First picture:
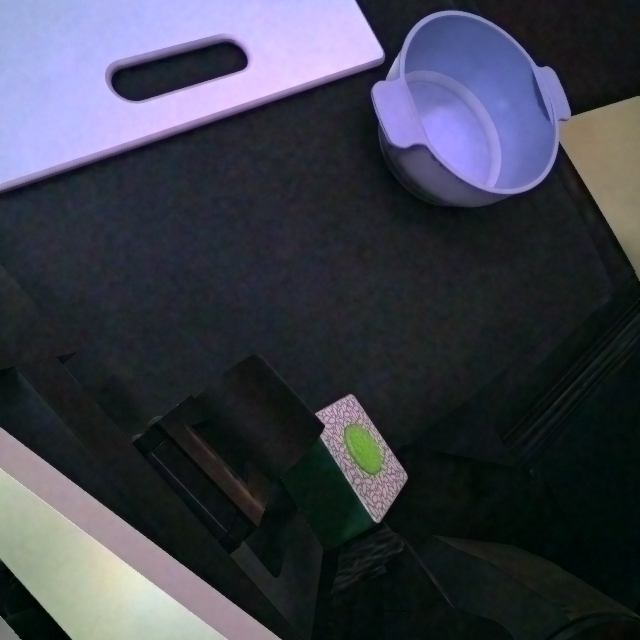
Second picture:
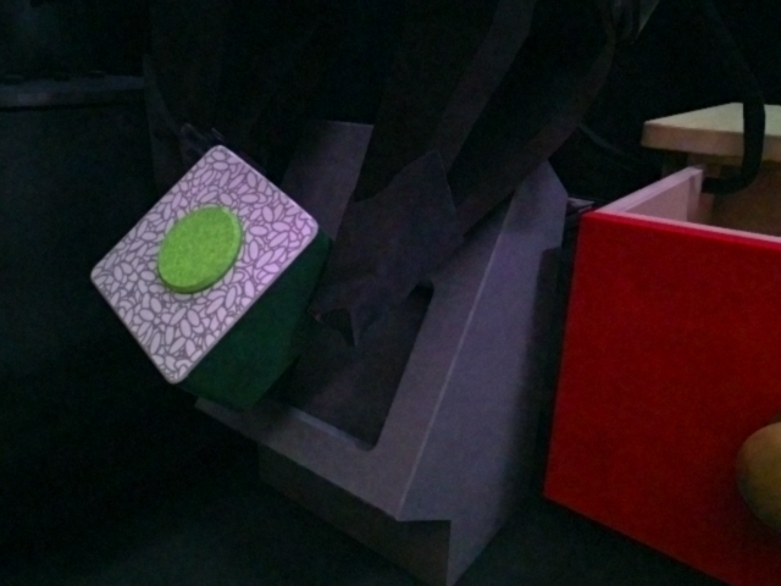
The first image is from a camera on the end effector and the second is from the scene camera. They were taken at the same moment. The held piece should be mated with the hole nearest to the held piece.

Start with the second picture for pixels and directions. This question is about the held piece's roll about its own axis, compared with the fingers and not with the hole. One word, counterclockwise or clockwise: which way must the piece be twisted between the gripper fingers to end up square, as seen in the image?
counterclockwise
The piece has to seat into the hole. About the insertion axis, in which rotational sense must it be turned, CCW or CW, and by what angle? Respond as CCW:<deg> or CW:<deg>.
CCW:18
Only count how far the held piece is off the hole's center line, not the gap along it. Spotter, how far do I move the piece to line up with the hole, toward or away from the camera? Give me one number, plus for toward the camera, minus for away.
+5.4 mm
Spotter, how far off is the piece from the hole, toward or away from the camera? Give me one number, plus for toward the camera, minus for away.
-5.4 mm
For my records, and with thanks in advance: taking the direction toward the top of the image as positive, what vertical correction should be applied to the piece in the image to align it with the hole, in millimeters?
-1.7 mm
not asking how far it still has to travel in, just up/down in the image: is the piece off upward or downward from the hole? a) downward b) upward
b
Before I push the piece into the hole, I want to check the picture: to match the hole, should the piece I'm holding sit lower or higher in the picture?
lower
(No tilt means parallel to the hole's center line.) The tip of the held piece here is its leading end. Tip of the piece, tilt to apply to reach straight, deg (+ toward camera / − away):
6°
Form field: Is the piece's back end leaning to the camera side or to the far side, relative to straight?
The back end leans 6° to the camera side.
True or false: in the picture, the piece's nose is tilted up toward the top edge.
False
